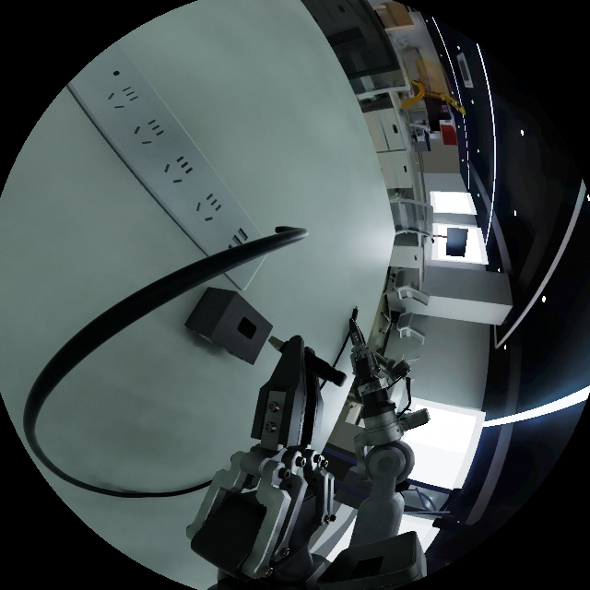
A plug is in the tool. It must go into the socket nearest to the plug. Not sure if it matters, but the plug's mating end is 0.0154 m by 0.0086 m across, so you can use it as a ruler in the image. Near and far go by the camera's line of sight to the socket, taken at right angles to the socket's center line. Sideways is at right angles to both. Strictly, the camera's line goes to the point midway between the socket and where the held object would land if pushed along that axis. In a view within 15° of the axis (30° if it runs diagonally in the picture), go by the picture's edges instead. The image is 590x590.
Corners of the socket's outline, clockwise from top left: (243, 315), (257, 327), (250, 340), (236, 329)
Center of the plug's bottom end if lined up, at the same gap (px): (277, 338)
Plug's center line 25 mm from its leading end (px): (302, 358)
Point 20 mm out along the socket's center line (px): (266, 334)
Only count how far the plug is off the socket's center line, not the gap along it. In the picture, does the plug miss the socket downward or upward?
It misses downward in the picture.
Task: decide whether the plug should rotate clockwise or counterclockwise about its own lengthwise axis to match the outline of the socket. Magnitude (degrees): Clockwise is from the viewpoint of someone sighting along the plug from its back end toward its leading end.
7 degrees counterclockwise
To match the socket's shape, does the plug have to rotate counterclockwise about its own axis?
Yes
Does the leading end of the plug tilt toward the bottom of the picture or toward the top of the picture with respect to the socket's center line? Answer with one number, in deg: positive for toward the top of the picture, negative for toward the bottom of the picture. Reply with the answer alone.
9
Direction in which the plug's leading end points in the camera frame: [-0.72, -0.24, 0.65]
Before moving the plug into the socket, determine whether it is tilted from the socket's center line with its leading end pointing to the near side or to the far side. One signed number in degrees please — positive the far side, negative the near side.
2
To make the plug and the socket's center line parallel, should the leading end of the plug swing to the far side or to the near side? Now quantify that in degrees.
2 degrees to the near side
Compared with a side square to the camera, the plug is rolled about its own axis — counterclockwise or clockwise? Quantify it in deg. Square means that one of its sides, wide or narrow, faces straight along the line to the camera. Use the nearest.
13 degrees clockwise
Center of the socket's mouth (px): (247, 328)
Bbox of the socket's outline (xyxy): [236, 315, 257, 340]
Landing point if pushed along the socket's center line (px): (243, 332)
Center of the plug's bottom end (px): (273, 342)
